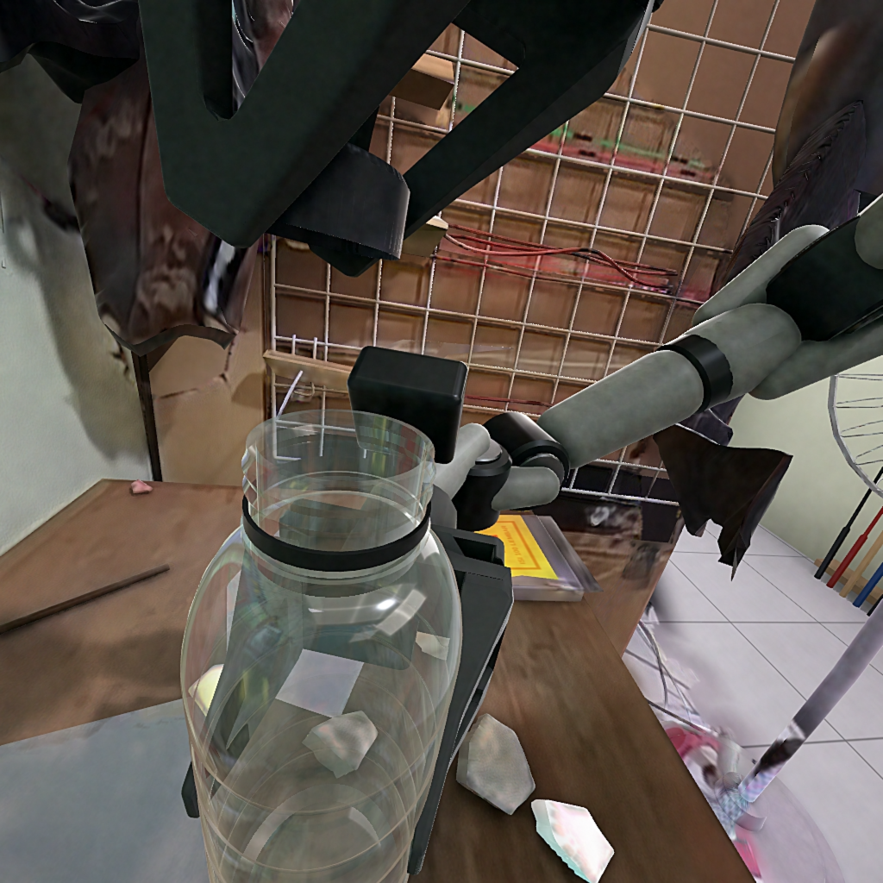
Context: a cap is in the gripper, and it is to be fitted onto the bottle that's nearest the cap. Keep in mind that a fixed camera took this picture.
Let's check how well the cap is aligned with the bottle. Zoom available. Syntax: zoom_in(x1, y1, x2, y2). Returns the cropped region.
zoom_in(40, 70, 570, 600)
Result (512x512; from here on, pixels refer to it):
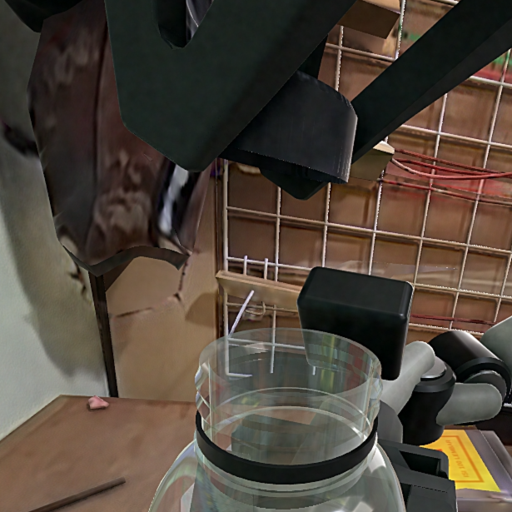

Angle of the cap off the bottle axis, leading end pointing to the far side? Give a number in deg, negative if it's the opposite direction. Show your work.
Leading end at x=257, y=161
10 mm back along its center line: x=261, y=108
If it were straight, that would be at x=258, y=106
The difference has a component of 0.4 px to the far side
At about 0.84 px/mm, that's 0.4 / 0.84 = 0.5 mm
Its tail end leans asin(0.5 / 10) = 3° that way, so its leading end points to the near side
Answer: -3

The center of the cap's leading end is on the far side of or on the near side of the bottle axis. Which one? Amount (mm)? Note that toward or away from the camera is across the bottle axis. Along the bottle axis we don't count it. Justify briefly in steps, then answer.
Leading end at x=257, y=161, bottle at x=295, y=357
Gap along the axis ≈ 36.2 mm
Pushed straight on, it lands at x=253, y=324
Its miss has a component of 30.5 px to the far side
Scale that way ≈ 1.6 px/mm
Offset = 30.5 / 1.6 = 19.1 mm
Answer: far side, 19.1 mm

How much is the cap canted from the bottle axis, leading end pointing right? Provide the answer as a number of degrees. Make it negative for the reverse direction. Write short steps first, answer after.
Leading end at x=257, y=161
10 mm back along its center line: x=261, y=108
If it were straight, that would be at x=258, y=106
The difference has a component of 3.5 px right
At about 5.33 px/mm, that's 3.5 / 5.33 = 0.7 mm
Its tail end leans asin(0.7 / 10) = 4° that way, so its leading end points left
Answer: -4
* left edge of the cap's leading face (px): x=152, y=136
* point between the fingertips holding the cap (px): x=234, y=174
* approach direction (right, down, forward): [-0.15, 0.91, 0.38]
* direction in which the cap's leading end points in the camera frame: [-0.20, 0.92, 0.32]
